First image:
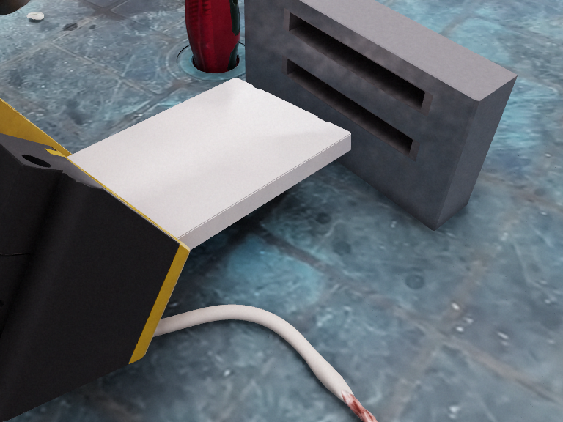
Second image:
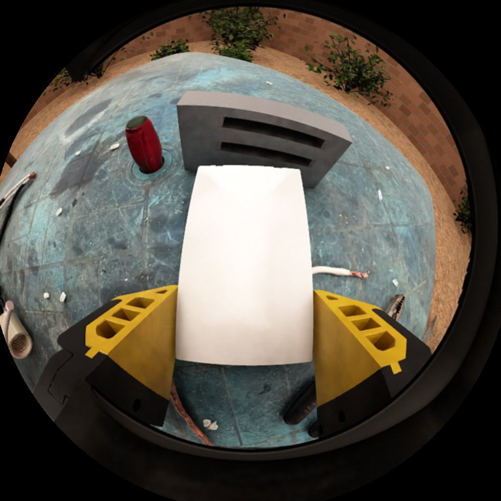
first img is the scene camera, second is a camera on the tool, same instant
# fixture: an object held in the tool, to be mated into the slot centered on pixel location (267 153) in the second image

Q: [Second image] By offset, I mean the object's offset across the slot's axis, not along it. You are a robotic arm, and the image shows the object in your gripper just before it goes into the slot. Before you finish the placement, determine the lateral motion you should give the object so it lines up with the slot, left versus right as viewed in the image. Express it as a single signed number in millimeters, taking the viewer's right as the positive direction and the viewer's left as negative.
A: +13.3 mm

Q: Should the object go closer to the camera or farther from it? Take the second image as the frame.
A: Farther

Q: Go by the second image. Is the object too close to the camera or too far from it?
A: Too close

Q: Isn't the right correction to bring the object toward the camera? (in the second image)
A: No

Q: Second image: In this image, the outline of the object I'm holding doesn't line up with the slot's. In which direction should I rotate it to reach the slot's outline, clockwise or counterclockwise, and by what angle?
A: Clockwise, 10°.

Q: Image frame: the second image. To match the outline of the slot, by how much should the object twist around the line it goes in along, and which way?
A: Clockwise, 10°.
